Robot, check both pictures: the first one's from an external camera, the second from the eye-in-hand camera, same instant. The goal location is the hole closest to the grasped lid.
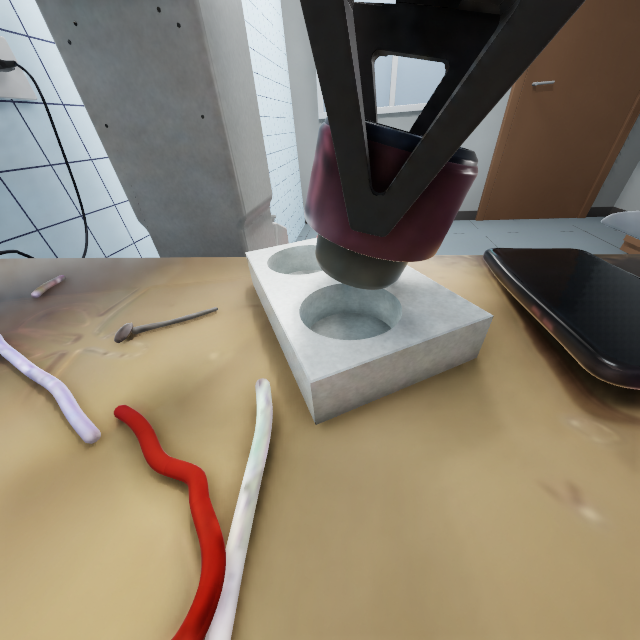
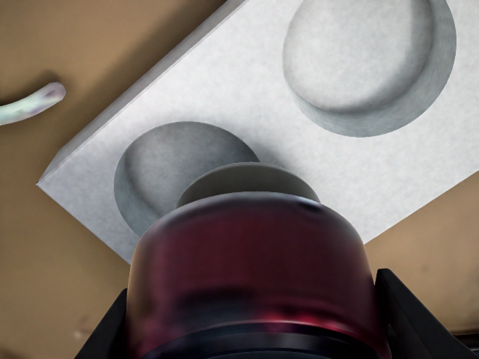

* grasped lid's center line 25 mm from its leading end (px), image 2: (252, 272)
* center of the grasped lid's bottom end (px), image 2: (248, 211)
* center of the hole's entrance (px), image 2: (191, 193)
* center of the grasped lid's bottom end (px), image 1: (355, 267)
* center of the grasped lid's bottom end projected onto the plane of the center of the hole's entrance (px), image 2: (246, 190)
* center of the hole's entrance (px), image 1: (349, 307)
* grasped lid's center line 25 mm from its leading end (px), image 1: (370, 225)
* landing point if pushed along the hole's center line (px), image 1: (355, 289)

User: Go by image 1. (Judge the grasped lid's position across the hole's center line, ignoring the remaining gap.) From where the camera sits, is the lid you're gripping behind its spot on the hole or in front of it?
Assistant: Behind

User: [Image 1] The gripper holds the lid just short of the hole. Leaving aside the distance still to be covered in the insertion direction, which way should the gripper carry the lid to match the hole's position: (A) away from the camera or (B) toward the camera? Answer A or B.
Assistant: B

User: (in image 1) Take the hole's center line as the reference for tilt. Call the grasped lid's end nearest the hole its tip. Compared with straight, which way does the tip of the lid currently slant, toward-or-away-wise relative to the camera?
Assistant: Away from the camera

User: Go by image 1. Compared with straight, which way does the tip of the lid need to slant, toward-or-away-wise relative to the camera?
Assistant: Toward the camera

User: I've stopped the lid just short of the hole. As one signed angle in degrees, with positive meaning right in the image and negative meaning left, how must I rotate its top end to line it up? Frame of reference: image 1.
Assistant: -16.4°

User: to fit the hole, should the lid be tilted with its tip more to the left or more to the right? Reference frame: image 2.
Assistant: right

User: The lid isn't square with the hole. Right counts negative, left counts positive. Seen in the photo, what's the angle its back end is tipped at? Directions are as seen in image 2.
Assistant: -2.1°
